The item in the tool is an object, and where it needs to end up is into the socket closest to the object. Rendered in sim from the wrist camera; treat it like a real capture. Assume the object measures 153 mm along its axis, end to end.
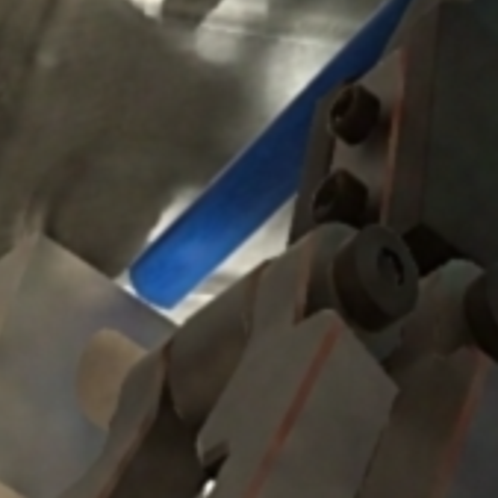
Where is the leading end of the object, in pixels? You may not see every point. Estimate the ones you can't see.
[147, 290]

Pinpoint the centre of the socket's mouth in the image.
[125, 388]

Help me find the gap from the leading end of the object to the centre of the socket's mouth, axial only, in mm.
1 mm

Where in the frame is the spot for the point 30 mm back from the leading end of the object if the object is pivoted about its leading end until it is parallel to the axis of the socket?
[279, 197]

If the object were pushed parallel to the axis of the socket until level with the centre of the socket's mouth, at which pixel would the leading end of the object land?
[144, 292]

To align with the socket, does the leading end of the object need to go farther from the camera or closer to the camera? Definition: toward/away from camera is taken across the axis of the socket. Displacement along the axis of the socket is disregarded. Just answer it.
closer

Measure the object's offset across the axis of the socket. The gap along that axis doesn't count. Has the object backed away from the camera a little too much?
Yes

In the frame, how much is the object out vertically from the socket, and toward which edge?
9 mm, toward the top edge

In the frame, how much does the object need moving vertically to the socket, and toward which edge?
9 mm, toward the bottom edge

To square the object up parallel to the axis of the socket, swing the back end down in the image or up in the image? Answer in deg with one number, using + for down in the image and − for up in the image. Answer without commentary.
7

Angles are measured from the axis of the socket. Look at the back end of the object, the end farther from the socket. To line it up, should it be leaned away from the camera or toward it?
Toward it

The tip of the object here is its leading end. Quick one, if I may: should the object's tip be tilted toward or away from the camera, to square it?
Away
